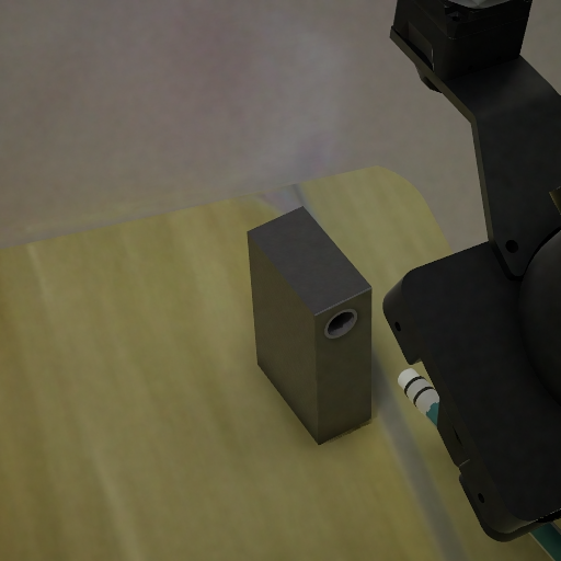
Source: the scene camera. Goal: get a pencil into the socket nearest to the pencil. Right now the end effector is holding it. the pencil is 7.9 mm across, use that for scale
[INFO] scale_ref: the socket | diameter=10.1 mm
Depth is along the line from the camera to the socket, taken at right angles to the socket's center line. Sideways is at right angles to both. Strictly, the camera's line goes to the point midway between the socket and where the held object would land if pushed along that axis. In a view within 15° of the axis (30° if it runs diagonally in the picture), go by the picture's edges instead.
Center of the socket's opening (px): (340, 323)
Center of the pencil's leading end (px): (405, 375)
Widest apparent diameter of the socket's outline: 31 px
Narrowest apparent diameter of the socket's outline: 17 px
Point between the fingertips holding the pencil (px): (463, 438)
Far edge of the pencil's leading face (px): (409, 380)
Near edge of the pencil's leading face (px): (401, 370)
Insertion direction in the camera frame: [-0.51, -0.64, 0.58]
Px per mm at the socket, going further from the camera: 1.7
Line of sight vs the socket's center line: 57°
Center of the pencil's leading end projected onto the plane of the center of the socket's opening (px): (354, 313)
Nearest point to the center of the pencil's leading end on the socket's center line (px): (391, 386)
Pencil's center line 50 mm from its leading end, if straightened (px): (499, 489)
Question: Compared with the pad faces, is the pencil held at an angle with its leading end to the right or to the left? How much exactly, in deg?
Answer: 0°
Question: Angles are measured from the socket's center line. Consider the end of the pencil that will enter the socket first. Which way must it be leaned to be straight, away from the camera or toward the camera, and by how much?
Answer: Toward the camera, 5°
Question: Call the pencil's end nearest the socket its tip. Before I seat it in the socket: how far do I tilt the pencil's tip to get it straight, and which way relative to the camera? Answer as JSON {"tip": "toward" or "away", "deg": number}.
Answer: {"tip": "toward", "deg": 5}
